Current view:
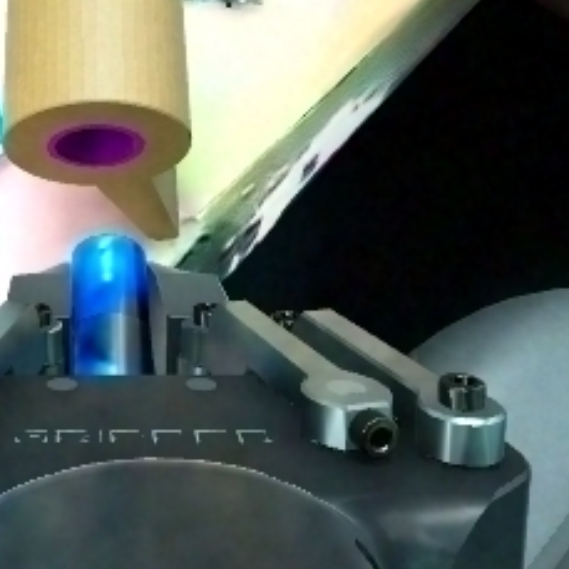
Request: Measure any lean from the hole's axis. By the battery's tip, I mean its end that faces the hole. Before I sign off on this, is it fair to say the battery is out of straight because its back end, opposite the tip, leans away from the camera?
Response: No
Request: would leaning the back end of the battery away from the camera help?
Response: yes
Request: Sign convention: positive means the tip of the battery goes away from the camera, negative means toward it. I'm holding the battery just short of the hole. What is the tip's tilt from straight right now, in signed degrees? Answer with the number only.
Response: 15
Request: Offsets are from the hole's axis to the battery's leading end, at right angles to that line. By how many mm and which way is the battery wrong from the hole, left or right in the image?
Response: 2.4 mm right
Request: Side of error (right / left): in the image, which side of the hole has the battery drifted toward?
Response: Right
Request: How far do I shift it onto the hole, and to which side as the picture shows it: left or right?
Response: 2.4 mm to the left
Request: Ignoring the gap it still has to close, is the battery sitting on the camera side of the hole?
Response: Yes
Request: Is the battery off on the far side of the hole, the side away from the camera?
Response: No
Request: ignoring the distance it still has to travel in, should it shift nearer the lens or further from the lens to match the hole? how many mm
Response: further from the lens, 3.3 mm
